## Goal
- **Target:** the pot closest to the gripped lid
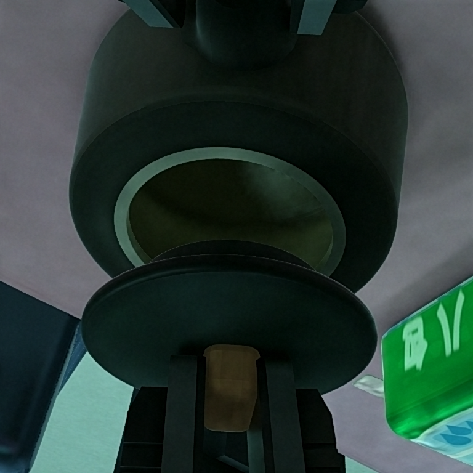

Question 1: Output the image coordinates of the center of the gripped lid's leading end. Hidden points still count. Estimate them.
(230, 297)
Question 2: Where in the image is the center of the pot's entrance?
(228, 239)
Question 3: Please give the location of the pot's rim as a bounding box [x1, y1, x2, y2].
[126, 158, 333, 302]
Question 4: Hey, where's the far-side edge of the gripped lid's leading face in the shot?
(223, 342)
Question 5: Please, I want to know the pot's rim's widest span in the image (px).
207
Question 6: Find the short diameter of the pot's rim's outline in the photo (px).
142
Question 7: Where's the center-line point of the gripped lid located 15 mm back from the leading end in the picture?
(227, 359)
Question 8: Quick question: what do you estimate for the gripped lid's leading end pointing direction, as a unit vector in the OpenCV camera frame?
[0.04, -0.78, 0.62]
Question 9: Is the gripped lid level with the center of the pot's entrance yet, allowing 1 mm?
No
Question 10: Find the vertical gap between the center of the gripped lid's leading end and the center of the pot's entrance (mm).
24.4
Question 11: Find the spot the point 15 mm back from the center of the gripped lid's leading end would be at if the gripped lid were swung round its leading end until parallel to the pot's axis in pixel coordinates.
(223, 356)
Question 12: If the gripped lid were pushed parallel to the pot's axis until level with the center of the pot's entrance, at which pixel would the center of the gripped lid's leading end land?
(240, 220)
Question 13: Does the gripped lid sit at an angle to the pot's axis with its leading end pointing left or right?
Left
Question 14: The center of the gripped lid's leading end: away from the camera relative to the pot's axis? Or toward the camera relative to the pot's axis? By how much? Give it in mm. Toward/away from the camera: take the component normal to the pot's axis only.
7.8 mm toward
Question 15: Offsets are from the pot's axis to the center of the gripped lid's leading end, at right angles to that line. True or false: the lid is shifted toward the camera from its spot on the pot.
True
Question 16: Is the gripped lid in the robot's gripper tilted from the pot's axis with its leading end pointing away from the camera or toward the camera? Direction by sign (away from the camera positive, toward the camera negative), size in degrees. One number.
-4.4
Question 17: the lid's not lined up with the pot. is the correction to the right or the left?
to the left
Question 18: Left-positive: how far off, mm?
-2.4 mm
